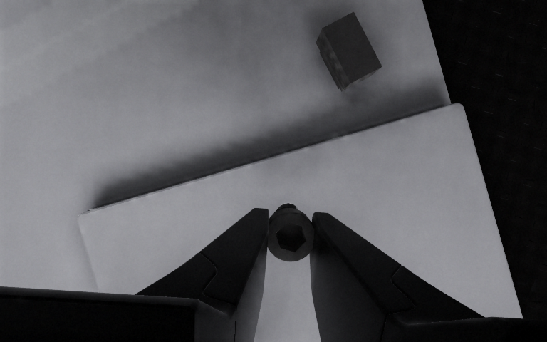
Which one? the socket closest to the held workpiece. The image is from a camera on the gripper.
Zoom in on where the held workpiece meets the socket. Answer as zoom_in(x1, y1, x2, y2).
zoom_in(240, 150, 340, 250)
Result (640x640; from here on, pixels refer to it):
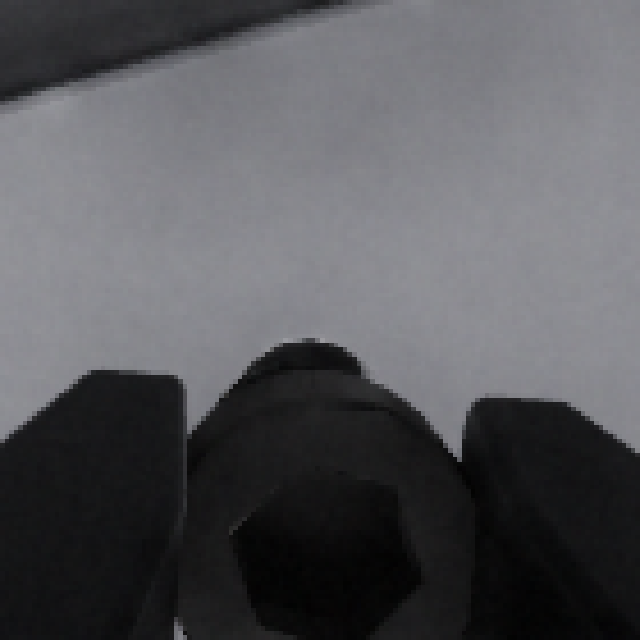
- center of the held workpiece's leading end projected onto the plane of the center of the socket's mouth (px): [267, 397]
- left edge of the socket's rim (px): [229, 418]
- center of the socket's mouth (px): [307, 418]
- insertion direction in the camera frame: [-0.03, -0.02, 1.00]
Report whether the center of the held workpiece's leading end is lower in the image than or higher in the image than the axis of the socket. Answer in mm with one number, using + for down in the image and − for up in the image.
-1.2
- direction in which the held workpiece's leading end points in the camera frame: [-0.03, -0.04, 1.00]
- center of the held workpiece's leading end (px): [286, 443]
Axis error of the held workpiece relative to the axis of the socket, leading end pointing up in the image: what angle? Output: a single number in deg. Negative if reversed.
+1
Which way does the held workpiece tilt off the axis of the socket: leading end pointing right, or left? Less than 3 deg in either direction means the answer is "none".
none
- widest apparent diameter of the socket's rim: 156 px
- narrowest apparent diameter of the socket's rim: 152 px
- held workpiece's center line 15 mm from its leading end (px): [305, 496]
